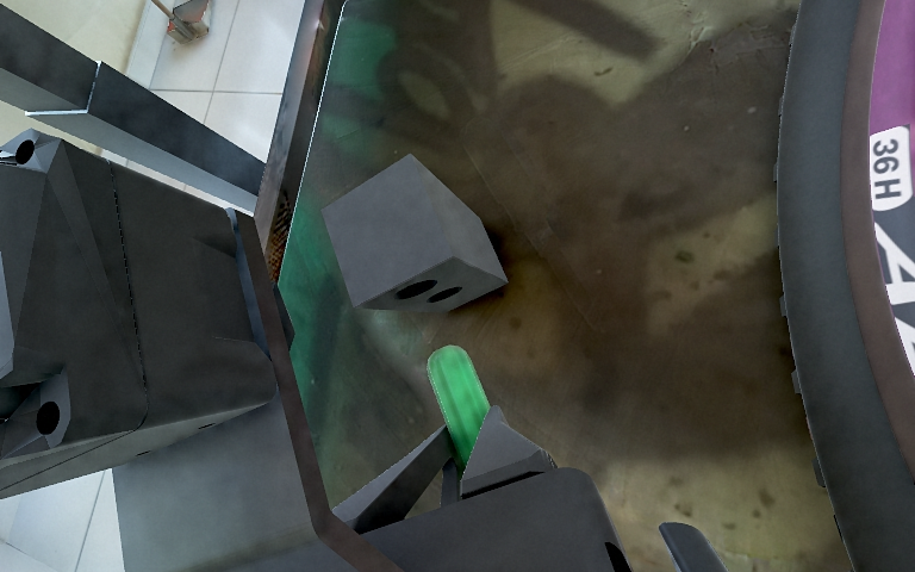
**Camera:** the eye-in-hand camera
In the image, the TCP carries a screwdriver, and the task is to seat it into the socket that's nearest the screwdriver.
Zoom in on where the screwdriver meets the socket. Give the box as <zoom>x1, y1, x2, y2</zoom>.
<zoom>310, 250, 560, 500</zoom>
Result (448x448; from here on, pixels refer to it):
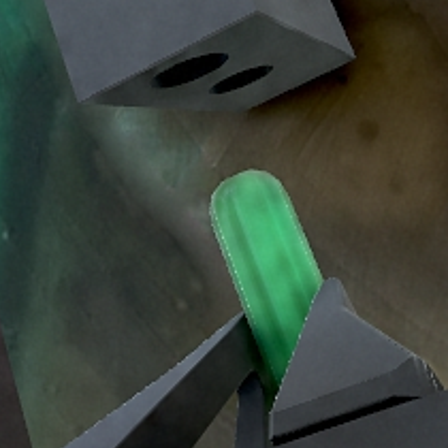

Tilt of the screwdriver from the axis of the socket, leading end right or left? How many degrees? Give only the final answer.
1 degree left

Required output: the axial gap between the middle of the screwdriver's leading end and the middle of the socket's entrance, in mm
27.2

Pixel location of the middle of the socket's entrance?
[189, 71]

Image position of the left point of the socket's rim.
[149, 86]

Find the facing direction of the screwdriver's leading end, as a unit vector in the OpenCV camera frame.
[-0.38, -0.89, 0.25]

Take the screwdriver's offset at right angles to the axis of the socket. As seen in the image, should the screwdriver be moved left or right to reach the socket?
Left

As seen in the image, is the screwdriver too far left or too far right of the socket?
Too far right

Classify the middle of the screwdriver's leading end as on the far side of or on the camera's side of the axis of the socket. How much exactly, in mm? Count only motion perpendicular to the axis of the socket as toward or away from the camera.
5.7 mm to the far side

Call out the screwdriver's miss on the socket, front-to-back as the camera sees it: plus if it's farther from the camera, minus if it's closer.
+5.7 mm

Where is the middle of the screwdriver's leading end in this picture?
[236, 174]

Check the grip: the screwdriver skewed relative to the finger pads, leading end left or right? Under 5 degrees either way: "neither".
neither

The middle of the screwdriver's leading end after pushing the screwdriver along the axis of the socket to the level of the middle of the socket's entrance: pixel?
[198, 74]
